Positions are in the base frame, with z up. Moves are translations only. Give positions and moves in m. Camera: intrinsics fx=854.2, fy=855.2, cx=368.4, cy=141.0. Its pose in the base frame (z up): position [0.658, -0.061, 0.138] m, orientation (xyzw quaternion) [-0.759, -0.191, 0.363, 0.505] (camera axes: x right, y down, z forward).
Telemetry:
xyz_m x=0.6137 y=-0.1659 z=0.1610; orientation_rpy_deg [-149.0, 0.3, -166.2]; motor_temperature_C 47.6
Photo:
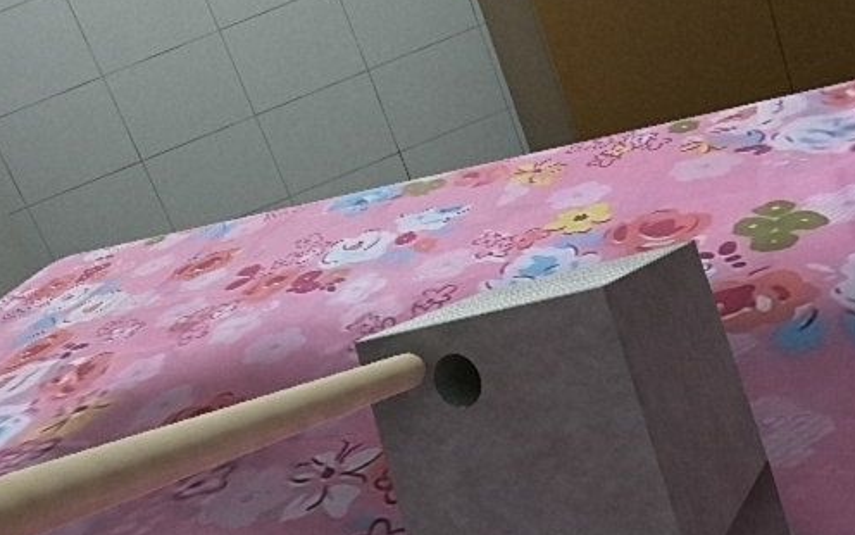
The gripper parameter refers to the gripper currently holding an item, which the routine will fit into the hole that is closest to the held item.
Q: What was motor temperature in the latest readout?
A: 47.6 C

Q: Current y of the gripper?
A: -0.1659
